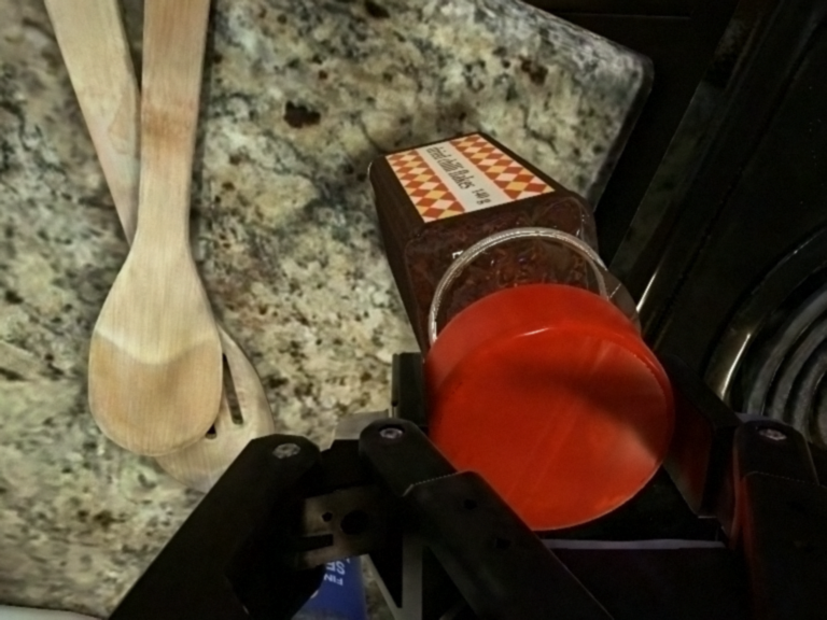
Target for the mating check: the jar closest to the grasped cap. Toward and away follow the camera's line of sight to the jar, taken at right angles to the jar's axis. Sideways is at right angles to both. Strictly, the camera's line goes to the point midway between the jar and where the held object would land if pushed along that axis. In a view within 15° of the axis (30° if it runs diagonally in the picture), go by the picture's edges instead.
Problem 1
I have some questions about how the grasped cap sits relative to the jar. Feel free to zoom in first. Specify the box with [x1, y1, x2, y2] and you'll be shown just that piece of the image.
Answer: [270, 170, 670, 570]
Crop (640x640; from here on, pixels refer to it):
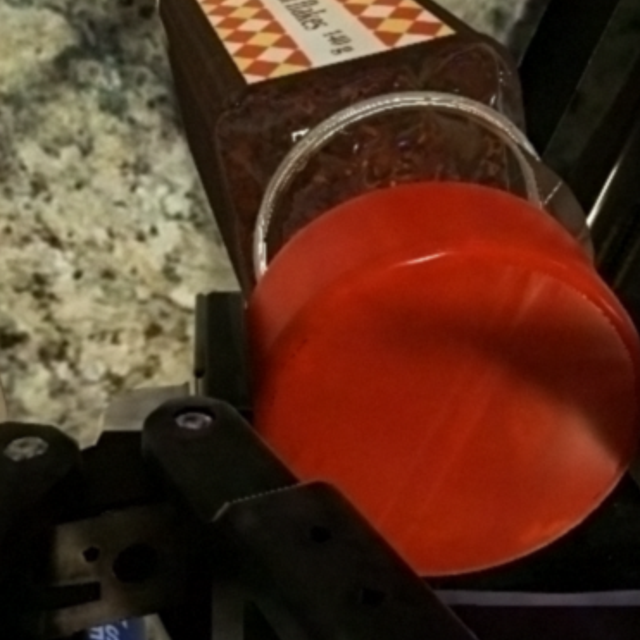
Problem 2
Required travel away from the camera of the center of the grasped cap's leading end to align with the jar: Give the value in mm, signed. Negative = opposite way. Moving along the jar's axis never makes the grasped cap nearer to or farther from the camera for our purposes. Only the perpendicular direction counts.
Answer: -1
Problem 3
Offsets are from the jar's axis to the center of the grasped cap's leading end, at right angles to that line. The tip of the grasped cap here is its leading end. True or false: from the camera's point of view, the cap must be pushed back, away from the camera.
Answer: False
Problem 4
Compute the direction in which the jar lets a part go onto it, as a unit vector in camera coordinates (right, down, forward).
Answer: [-0.16, -0.41, 0.90]
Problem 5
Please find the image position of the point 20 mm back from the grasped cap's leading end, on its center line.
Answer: (447, 419)
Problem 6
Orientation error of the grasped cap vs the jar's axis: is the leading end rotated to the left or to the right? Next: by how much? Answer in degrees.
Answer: Right, 6 degrees
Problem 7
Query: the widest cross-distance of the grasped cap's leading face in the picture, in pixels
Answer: 368 px
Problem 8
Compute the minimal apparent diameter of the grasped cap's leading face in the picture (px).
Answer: 305 px
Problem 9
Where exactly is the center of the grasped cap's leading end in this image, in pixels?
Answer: (419, 345)
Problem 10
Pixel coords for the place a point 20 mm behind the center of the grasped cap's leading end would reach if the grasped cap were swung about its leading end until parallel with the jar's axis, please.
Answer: (465, 418)
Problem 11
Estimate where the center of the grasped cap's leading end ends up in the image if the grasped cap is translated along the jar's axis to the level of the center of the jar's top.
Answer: (407, 325)
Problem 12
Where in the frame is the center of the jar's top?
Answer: (445, 293)
